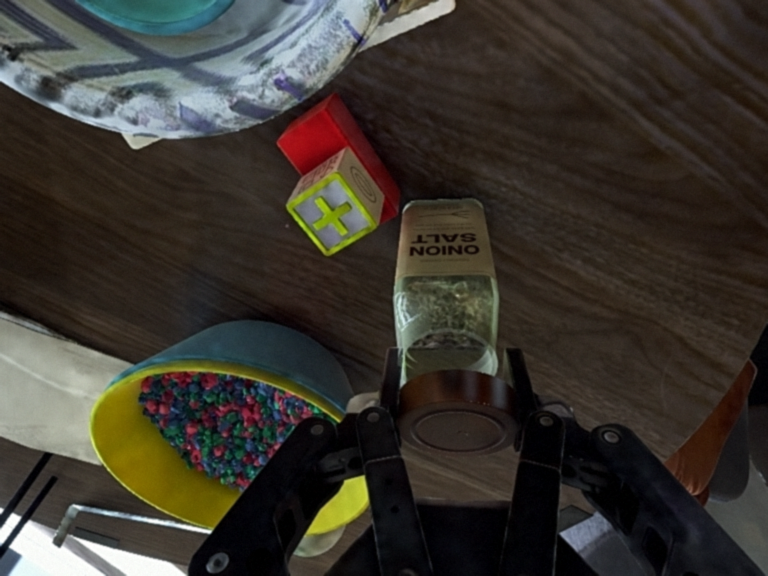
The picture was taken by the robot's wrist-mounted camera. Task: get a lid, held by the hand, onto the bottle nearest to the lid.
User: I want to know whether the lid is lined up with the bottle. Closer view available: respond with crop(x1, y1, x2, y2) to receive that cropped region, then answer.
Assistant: crop(330, 270, 540, 480)
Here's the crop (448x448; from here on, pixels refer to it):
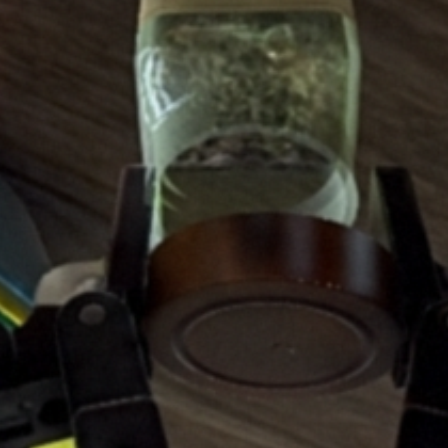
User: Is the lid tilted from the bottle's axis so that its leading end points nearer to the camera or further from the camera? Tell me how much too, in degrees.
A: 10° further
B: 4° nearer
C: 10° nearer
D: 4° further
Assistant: C
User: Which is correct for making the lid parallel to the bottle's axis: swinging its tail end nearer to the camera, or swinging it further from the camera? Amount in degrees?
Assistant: nearer, 10°
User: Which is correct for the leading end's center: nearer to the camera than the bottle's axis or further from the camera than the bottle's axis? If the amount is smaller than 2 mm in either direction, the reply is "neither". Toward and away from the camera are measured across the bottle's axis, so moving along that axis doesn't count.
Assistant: further
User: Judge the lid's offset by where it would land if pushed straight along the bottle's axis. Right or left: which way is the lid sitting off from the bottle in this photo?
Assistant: right
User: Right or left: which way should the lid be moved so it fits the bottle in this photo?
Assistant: left
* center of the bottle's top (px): (249, 204)
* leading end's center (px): (270, 281)
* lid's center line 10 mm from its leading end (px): (271, 334)
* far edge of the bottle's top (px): (253, 275)
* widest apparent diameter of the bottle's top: 213 px
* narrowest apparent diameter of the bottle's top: 149 px
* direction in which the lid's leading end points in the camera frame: [0.08, -0.73, 0.68]
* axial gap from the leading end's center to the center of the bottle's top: 11.3 mm
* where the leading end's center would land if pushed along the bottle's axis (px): (268, 233)
